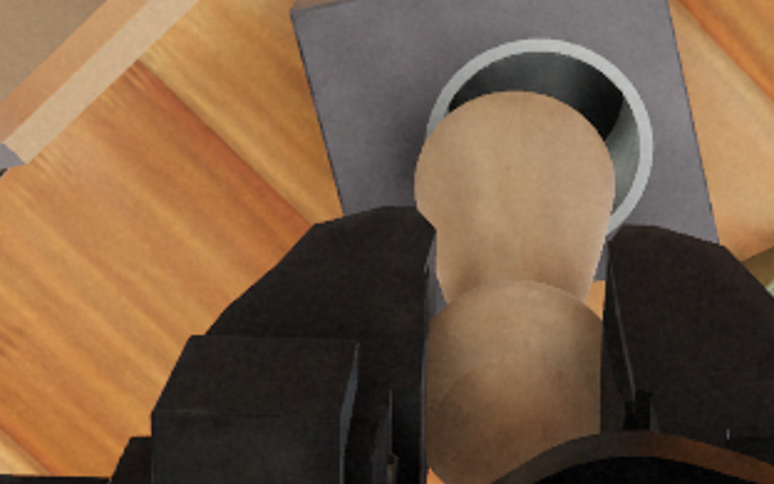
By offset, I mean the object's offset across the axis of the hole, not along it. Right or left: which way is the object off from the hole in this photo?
It's off to the left.
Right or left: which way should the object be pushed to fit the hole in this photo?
It should be pushed to the right.
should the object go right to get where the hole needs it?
yes
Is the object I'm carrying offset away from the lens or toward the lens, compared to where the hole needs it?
It's offset away from the lens.
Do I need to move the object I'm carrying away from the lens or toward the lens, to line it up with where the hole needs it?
I need to move it toward the lens.
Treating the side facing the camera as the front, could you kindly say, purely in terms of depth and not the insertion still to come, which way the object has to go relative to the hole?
Toward the front
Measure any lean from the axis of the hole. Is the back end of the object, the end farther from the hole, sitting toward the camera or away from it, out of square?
Away from it
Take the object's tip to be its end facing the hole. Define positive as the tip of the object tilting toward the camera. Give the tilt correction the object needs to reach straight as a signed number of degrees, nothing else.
-3
